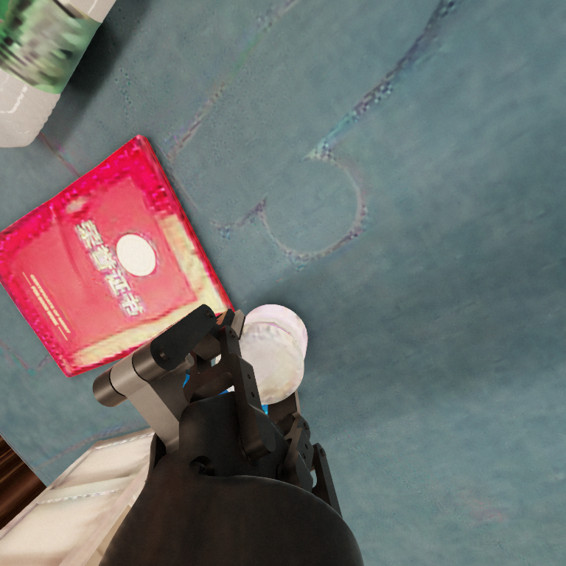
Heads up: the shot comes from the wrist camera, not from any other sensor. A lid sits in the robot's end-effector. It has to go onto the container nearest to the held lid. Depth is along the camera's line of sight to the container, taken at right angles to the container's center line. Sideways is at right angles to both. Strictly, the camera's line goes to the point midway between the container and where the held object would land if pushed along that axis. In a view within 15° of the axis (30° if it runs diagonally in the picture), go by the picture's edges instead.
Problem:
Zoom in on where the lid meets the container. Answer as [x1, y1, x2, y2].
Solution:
[210, 300, 350, 440]
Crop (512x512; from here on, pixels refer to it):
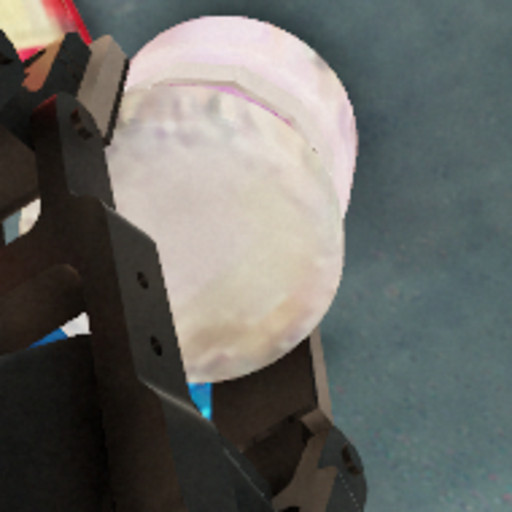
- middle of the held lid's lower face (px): (185, 224)
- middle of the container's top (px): (206, 194)
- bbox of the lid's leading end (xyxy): [31, 84, 342, 349]
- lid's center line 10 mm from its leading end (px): (177, 257)
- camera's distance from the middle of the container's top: 21.0 cm
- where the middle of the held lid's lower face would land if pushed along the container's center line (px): (209, 176)
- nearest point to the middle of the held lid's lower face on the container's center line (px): (182, 242)
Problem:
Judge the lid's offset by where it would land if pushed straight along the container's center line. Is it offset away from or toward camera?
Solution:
Toward
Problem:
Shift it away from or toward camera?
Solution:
Away
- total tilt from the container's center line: 8.6°
